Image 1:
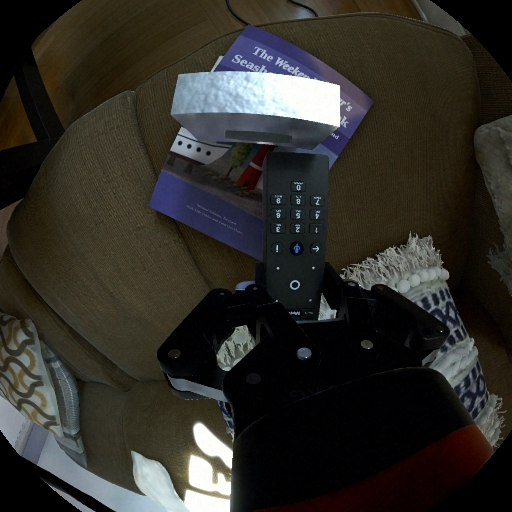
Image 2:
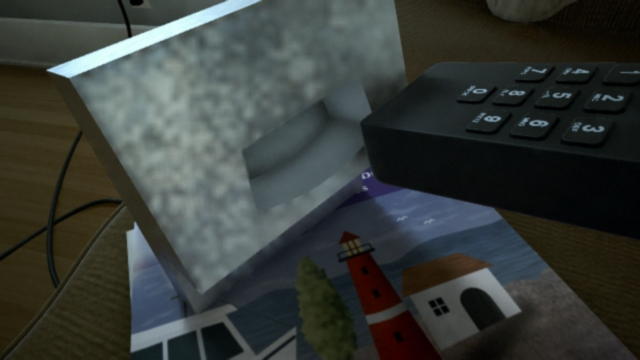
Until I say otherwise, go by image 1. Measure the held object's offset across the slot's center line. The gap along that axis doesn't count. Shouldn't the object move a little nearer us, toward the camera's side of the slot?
Yes
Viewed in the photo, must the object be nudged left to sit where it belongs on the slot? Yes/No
Yes
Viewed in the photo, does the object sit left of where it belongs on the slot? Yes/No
No
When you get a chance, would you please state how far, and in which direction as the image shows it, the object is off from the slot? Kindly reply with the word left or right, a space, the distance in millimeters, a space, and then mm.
right 27 mm
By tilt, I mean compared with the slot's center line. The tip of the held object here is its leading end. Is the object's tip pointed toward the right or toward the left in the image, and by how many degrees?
Toward the left, 5°
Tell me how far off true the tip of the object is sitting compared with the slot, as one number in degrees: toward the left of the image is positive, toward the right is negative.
5°
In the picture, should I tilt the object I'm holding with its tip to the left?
No
